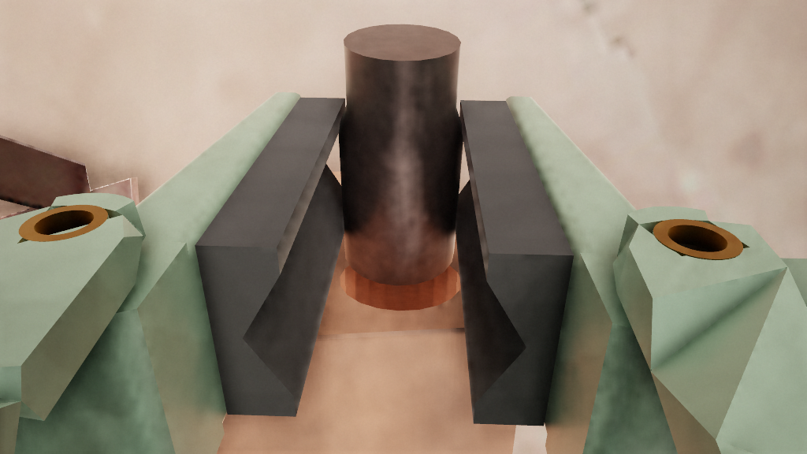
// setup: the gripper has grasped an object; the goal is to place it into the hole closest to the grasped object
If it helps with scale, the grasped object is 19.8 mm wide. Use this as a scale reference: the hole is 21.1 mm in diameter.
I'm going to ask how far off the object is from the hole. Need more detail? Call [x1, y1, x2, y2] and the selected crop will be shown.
[190, 0, 620, 430]
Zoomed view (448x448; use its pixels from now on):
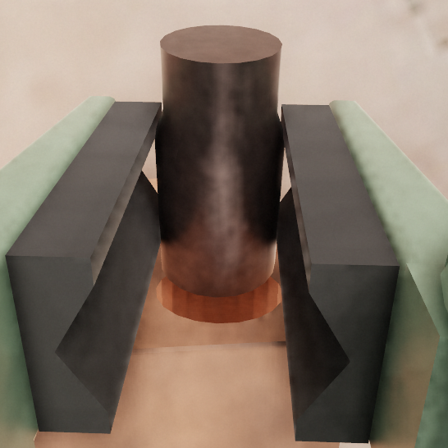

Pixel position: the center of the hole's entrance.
(219, 290)

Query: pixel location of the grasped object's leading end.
(218, 259)

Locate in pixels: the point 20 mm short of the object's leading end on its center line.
(219, 158)

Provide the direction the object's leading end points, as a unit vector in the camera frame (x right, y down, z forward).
[-0.02, 0.82, 0.58]

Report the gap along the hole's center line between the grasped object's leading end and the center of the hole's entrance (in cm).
0.3

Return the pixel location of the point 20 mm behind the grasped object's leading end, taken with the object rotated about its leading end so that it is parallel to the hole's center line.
(220, 148)

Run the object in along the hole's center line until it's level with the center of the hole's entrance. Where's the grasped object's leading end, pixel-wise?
(217, 274)

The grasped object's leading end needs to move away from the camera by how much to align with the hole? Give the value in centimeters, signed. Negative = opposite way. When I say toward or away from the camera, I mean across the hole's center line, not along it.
-0.6

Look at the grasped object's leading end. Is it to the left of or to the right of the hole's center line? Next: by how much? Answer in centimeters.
0.0 cm

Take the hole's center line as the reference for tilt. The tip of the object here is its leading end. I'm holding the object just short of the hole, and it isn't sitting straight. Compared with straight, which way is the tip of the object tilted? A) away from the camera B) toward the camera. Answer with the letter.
A
